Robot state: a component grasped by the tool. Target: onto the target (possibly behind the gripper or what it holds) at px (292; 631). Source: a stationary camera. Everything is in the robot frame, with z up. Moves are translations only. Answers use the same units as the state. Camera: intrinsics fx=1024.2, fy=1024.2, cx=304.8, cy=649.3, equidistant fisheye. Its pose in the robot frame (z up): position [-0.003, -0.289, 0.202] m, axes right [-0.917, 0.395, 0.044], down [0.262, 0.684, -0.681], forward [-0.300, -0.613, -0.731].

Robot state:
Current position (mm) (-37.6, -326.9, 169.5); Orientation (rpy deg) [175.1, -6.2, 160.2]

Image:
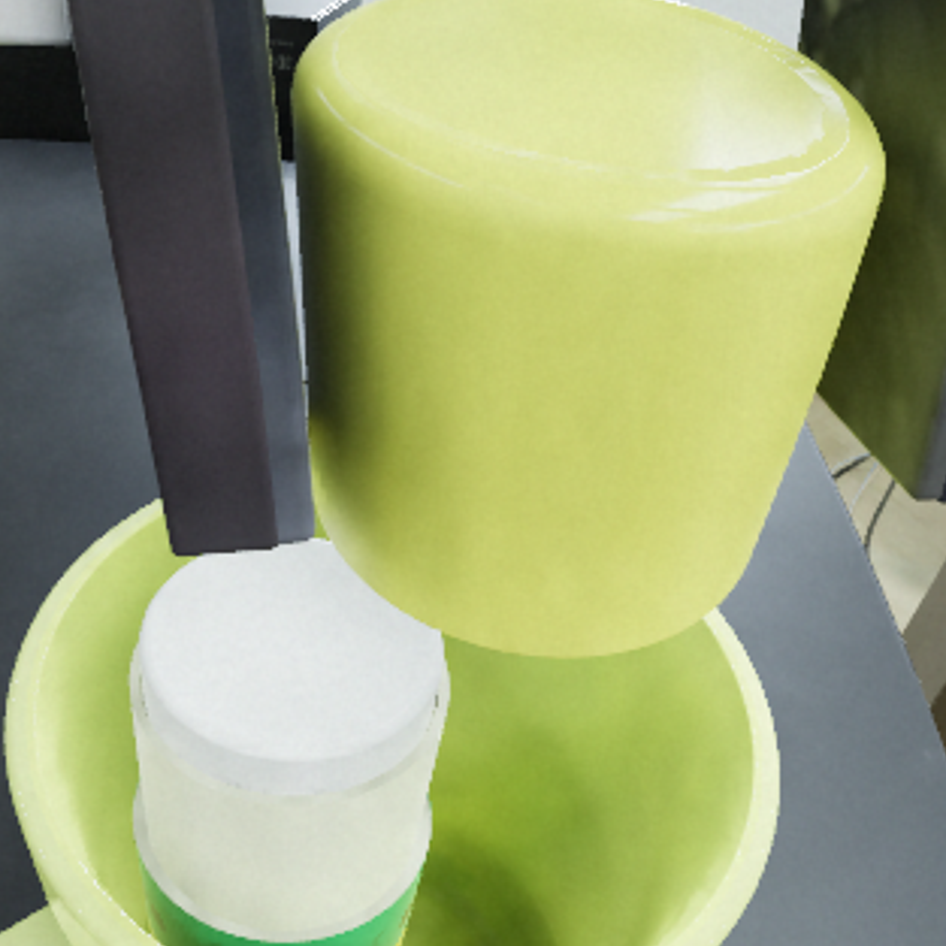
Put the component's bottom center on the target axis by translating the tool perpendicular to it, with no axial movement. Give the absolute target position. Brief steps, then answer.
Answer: Now at (-37.6, -326.9, 169.5)
Move by (13.6, -8.7, 0.0)
x: -37.6 + 13.6 = -24.0
y: -326.9 - 8.7 = -335.6
z: 169.5 + 0.0 = 169.5
=> (-24.0, -335.6, 169.5)
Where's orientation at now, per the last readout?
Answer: [175.1, -6.2, 160.2]
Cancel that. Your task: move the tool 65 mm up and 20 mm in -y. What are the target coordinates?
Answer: (-37.6, -346.9, 234.5)
